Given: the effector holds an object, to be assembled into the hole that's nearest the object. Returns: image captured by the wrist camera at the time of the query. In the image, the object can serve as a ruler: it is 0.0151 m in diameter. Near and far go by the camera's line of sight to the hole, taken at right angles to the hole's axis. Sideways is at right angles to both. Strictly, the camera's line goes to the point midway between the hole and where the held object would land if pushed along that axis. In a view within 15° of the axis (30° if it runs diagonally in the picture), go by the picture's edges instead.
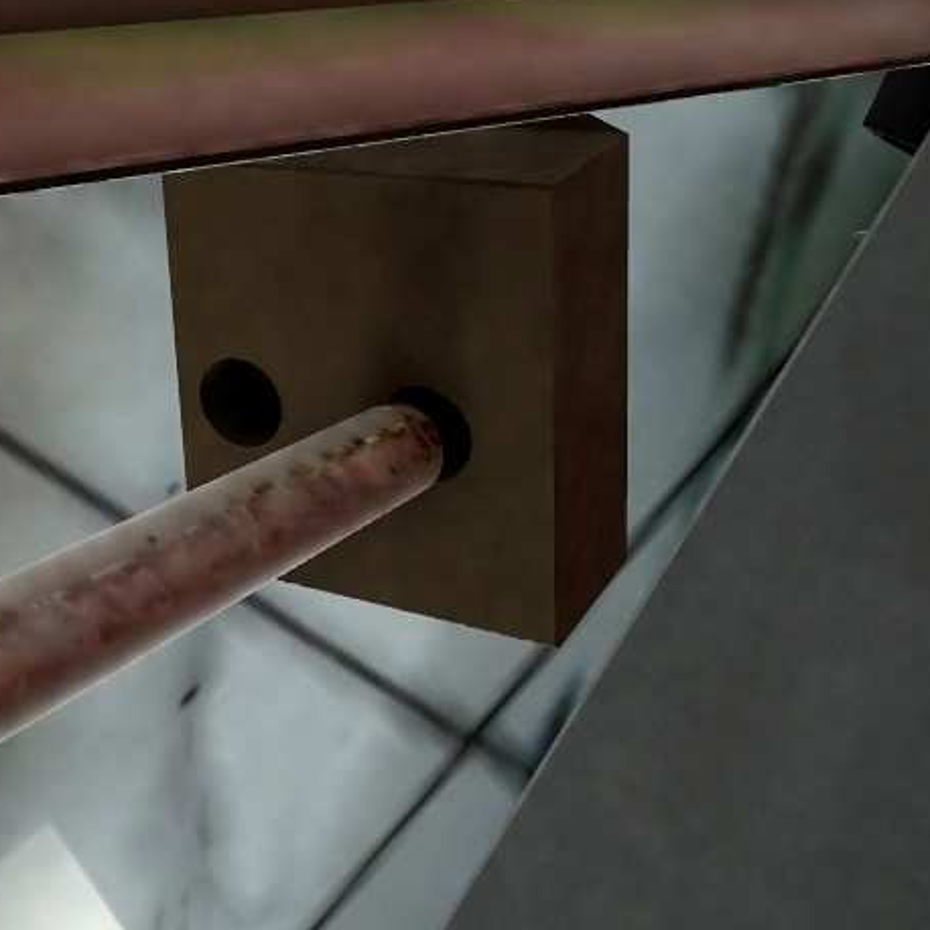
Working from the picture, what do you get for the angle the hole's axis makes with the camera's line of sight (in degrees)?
33.9°
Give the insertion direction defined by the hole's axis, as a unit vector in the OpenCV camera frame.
[0.58, -0.28, 0.77]
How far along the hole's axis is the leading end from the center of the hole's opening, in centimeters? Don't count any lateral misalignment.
0.3 cm
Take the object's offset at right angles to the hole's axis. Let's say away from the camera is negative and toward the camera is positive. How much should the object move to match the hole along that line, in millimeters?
+3 mm
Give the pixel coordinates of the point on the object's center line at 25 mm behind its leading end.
(329, 485)
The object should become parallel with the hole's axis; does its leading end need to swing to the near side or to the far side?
near side
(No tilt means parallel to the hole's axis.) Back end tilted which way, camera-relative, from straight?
Toward the camera.
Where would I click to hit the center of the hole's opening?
(423, 434)
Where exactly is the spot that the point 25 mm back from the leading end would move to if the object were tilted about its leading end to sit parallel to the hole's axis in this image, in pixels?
(325, 511)
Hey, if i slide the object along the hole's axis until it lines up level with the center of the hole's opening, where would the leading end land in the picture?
(406, 442)
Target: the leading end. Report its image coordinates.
(399, 448)
